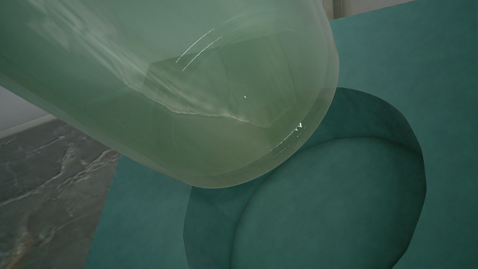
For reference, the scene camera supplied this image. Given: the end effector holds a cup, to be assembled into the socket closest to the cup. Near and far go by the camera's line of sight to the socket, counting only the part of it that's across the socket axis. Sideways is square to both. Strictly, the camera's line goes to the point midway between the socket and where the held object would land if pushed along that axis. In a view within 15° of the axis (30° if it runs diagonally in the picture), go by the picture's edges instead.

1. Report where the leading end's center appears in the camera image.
(244, 98)
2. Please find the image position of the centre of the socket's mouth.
(294, 194)
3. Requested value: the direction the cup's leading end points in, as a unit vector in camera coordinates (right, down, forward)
[0.51, 0.52, 0.69]
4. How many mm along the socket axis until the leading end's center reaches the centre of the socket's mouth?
10.8 mm
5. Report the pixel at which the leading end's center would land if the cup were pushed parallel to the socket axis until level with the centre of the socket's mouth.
(262, 118)
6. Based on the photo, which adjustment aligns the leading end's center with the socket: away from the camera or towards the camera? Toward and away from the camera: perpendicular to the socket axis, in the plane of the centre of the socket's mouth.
towards
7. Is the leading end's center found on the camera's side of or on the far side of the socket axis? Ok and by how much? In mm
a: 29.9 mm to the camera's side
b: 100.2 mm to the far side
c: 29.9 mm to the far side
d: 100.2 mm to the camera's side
c
